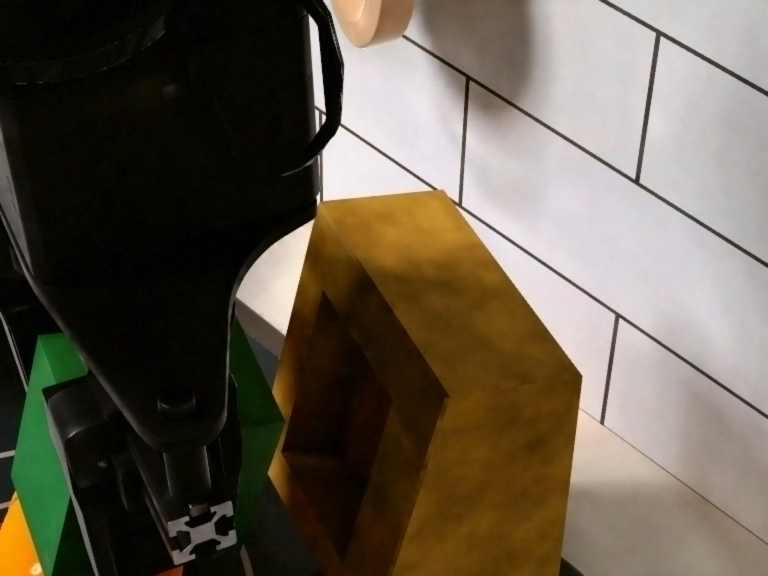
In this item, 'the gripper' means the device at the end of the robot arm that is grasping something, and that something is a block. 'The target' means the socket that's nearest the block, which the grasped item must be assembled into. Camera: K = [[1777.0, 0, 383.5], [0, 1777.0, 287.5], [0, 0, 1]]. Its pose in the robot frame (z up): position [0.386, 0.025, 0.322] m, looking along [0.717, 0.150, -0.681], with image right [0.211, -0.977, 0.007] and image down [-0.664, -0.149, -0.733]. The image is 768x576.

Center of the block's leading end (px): (237, 436)
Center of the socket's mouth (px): (333, 428)
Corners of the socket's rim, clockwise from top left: (323, 289), (392, 399), (343, 564), (281, 452)
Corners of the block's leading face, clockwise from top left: (235, 313), (285, 421), (239, 555), (194, 448)
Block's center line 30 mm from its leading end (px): (79, 458)
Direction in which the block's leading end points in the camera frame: [0.89, -0.09, 0.45]
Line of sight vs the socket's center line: 64.8°
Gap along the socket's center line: 18.8 mm
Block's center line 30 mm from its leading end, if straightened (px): (80, 461)
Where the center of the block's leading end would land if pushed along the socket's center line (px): (329, 421)
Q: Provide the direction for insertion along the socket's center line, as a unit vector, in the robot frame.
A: [0.59, -0.77, -0.23]
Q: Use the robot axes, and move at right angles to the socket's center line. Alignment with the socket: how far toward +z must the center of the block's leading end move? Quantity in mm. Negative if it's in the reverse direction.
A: -0.1
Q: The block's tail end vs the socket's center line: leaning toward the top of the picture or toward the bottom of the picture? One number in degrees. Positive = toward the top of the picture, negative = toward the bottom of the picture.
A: +0.9
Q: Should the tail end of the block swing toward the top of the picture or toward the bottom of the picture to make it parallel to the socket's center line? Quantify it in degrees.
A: Down, 0.9°
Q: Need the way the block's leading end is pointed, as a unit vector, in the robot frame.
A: [0.58, -0.78, -0.23]
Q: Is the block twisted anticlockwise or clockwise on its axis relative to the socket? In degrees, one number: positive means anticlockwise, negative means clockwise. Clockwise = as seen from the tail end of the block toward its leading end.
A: -5.8
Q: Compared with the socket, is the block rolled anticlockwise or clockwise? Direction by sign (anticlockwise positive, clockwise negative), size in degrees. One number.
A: -5.8
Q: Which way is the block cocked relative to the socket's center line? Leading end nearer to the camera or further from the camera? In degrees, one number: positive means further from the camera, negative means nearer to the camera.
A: -0.3
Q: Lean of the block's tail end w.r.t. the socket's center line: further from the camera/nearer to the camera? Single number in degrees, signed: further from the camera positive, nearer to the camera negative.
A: +0.3
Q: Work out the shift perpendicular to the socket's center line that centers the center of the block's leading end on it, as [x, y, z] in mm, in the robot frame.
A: [-1.5, -1.1, -0.1]
